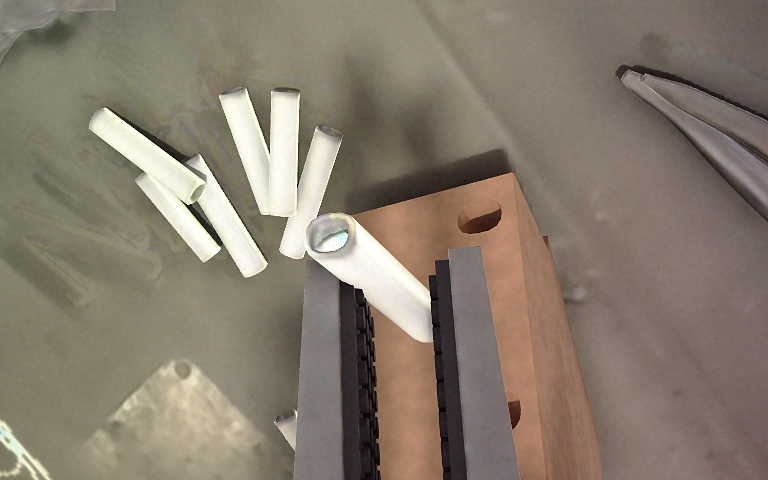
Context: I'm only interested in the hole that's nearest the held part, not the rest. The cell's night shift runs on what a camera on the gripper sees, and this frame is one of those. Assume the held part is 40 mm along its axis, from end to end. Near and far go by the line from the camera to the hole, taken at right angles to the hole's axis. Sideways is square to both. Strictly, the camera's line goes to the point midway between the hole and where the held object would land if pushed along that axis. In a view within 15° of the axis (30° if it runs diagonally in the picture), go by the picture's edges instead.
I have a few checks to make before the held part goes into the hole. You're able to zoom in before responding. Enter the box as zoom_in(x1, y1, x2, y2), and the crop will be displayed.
zoom_in(270, 80, 670, 480)
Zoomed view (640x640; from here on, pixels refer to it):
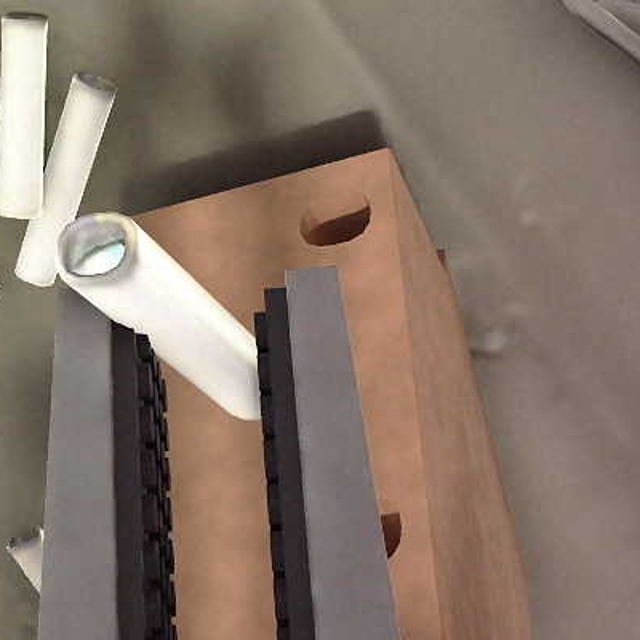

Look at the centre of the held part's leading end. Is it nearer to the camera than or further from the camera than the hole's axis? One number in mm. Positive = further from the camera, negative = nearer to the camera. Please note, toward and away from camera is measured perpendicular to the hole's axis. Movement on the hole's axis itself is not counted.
-4.0

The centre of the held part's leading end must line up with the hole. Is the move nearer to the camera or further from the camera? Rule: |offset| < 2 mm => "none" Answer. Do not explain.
further

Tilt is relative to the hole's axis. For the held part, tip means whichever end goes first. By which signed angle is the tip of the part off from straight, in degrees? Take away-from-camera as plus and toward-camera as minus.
+13°

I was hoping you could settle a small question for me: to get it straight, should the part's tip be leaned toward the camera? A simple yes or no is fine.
Yes
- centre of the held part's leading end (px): [259, 391]
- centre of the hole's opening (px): [359, 532]
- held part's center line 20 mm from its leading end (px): [187, 329]
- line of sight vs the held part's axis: 26 degrees
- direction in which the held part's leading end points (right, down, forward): [0.37, 0.37, 0.85]
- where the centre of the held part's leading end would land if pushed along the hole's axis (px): [370, 558]
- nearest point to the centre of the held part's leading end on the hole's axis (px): [247, 363]
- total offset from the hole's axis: 4.0 mm
